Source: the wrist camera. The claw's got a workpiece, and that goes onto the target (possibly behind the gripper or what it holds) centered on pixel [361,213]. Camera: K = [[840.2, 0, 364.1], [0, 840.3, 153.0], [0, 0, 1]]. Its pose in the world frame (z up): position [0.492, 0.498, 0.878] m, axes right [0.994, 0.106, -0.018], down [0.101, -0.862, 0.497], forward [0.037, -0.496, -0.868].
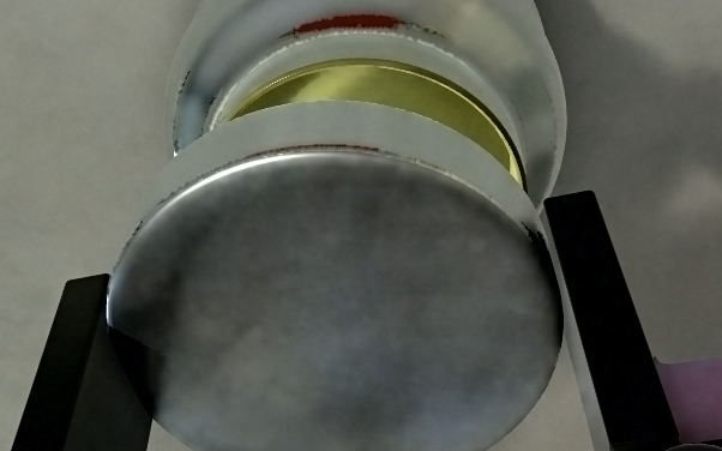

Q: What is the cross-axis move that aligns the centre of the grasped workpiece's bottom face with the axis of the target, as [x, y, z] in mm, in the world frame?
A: [3.2, -0.4, 0.0]

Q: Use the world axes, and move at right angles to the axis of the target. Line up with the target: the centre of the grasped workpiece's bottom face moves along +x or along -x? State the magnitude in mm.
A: 3 mm +x

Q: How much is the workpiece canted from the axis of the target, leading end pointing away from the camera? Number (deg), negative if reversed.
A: -1.1

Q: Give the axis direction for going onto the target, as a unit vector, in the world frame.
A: [0.00, 0.00, -1.00]
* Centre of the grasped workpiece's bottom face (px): (337, 285)
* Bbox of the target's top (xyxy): [196, 60, 529, 339]
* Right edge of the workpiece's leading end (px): (547, 296)
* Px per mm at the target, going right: 5.8
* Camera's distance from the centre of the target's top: 14.6 cm
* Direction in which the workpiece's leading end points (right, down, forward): [0.01, -0.51, 0.86]

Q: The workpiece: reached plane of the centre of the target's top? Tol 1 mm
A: No
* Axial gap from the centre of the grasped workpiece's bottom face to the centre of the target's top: 21 mm
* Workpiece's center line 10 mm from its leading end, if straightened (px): (334, 330)
